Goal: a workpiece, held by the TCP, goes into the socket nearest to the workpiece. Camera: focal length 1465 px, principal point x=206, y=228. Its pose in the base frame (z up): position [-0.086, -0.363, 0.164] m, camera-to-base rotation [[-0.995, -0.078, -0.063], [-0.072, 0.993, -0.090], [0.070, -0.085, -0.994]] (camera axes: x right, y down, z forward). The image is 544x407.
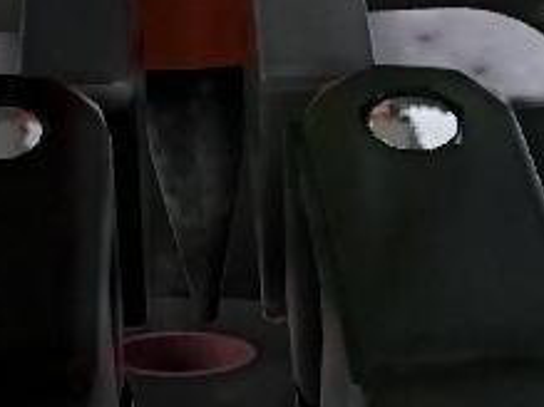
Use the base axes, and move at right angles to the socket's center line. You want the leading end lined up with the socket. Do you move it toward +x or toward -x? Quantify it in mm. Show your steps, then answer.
Move to the right ≈ -2.6 mm, along [-0.99, -0.08, 0.06]
Move further from the camera ≈ -2.3 mm, along [-0.04, -0.29, -0.96]
x: -2.6 × -0.99 + -2.3 × -0.04 = 2.7 mm
=> 2.7 mm +x

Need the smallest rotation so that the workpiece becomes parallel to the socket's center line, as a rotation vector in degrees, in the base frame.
[-1, -1, -3]

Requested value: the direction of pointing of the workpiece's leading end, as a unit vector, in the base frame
[-0.15, 0.95, -0.27]

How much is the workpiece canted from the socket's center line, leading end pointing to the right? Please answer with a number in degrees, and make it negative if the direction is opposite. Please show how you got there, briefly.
Leading end at x=208, y=322
20 mm back along its center line: x=194, y=89
If it were straight, that would be at x=206, y=89
The difference has a component of 11.6 px to the left
At about 12.03 px/mm, that's 11.6 / 12.03 = 1.0 mm
Its back end leans asin(1.0 / 20) = 3° that way, so its leading end points to the right
=> 3

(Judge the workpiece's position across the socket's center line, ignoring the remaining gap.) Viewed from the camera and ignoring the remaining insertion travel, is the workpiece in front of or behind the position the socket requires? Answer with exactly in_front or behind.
behind

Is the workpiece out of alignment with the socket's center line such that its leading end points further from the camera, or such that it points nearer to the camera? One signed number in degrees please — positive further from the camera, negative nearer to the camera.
-1

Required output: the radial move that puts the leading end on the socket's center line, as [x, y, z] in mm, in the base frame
[2.7, 0.9, 2.0]
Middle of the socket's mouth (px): x=178, y=352
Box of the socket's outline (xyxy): [113, 335, 243, 371]
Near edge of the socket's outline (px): x=177, y=372
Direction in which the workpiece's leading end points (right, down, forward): [0.06, 0.98, 0.19]
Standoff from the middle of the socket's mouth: 2.0 mm
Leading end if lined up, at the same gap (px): x=177, y=329
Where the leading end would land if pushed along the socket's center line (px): x=208, y=344
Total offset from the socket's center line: 3.5 mm
